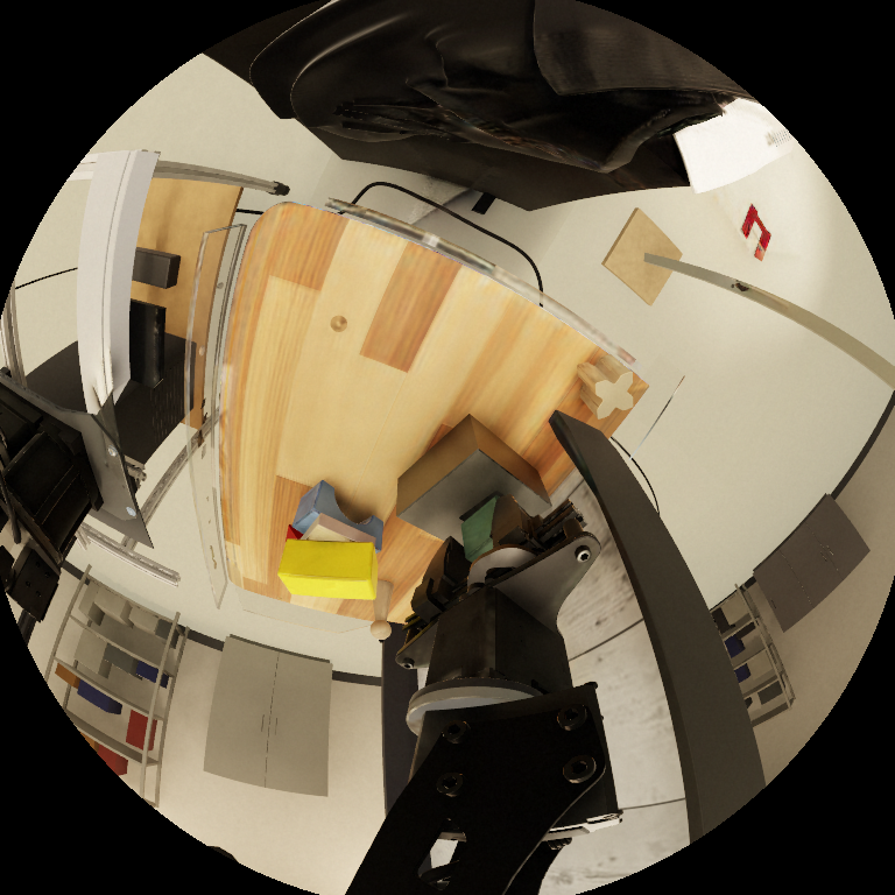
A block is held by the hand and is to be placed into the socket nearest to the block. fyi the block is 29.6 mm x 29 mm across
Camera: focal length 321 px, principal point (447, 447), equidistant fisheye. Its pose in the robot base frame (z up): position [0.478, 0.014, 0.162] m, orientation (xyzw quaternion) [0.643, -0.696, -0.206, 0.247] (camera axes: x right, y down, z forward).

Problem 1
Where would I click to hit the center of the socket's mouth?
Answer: (493, 514)
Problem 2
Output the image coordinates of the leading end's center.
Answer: (493, 521)
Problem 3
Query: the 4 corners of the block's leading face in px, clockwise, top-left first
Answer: (459, 524), (496, 493), (526, 518), (491, 546)
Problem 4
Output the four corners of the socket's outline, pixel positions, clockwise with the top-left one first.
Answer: (458, 518), (496, 489), (526, 511), (490, 535)
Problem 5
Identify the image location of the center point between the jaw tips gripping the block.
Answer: (485, 531)
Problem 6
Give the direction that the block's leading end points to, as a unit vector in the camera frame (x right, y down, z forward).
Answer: [-0.06, -0.43, 0.90]
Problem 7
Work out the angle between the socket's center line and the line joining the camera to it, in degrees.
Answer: 50.8°
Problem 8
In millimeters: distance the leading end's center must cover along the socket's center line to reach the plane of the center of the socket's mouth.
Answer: 6.3 mm
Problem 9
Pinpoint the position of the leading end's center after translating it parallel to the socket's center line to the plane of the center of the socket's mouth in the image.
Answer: (491, 514)
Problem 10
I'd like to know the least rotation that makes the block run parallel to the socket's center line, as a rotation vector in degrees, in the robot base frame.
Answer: [0, -12, 0]
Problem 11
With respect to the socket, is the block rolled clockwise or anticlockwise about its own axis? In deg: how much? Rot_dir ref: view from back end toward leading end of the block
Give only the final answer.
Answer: clockwise, 1.3°
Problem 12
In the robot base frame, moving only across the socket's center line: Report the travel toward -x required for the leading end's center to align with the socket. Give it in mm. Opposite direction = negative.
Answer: 1.0
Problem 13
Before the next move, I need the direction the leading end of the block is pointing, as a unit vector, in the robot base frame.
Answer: [-0.20, -0.01, -0.98]
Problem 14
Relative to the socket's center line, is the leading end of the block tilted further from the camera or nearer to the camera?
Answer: further
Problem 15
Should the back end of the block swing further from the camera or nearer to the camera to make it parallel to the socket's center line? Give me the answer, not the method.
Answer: further
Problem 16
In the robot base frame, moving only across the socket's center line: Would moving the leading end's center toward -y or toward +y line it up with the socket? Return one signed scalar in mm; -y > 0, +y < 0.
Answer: 0.9
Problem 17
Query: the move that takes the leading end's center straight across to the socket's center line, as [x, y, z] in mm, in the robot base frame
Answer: [-1.0, -0.9, 0.0]
